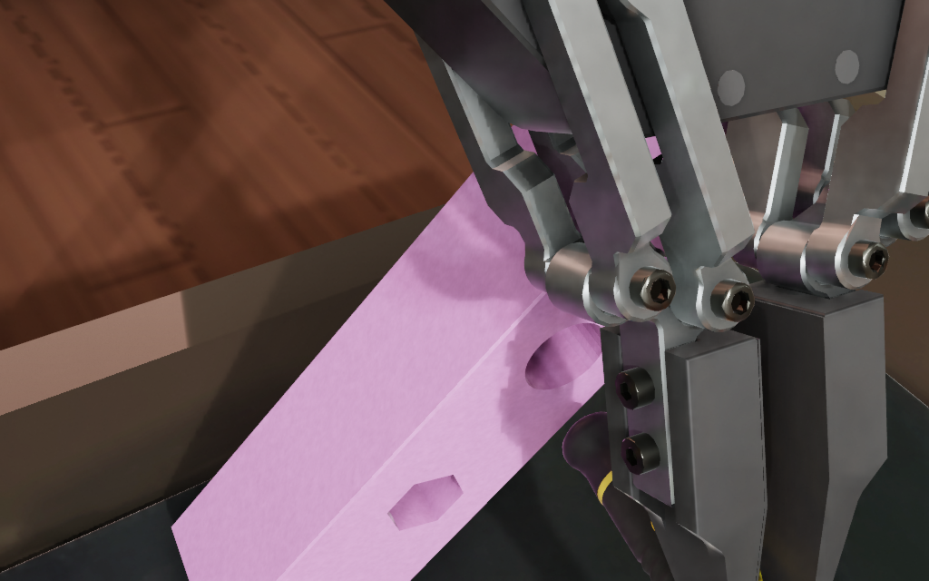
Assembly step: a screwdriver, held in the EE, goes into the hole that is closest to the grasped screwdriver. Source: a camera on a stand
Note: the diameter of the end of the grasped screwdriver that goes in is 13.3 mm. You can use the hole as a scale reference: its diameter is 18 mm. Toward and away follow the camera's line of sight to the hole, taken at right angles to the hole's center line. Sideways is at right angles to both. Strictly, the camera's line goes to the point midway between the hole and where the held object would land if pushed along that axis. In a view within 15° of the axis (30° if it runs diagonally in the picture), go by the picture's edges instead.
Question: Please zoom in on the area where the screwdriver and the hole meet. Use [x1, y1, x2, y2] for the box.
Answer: [430, 210, 670, 450]
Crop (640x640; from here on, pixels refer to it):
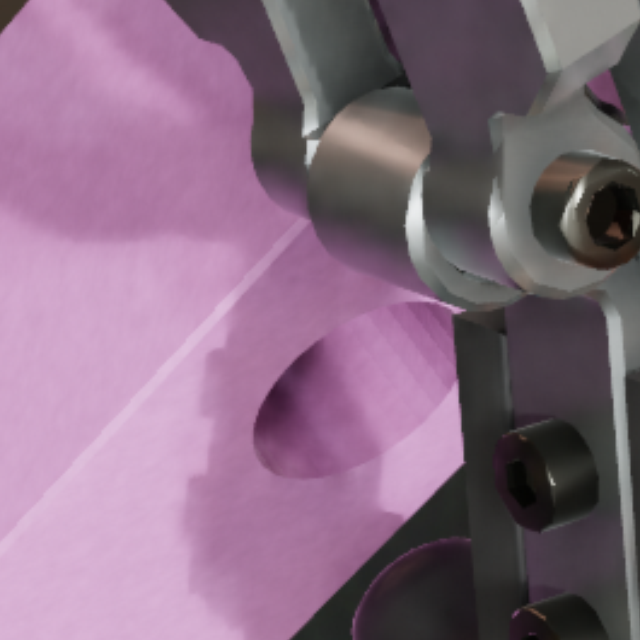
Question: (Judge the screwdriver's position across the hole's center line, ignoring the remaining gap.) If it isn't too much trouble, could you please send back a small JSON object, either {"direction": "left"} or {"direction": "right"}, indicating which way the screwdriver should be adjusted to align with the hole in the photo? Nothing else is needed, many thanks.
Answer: {"direction": "right"}
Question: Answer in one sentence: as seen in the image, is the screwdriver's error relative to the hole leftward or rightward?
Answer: Its error is leftward.
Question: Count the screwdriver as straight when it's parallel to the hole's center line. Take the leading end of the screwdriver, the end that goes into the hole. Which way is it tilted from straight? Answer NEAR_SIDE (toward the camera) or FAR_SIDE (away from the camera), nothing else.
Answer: FAR_SIDE
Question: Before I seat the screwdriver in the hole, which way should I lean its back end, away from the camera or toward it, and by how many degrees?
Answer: Away from the camera, by 3 degrees.
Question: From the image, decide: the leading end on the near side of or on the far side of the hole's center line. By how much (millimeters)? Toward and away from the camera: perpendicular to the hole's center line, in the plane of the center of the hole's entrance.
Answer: Far side, 8.3 mm
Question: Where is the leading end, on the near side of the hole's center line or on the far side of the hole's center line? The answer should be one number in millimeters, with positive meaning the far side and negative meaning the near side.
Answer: 8.3
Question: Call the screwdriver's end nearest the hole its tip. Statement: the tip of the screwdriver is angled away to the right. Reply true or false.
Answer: false
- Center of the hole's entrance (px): (361, 392)
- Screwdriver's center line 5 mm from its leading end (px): (450, 635)
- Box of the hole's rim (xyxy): [253, 301, 467, 478]
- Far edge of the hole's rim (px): (396, 444)
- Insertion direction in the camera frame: [-0.44, -0.66, 0.61]
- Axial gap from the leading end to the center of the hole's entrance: 11.1 mm
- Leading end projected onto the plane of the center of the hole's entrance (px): (337, 479)
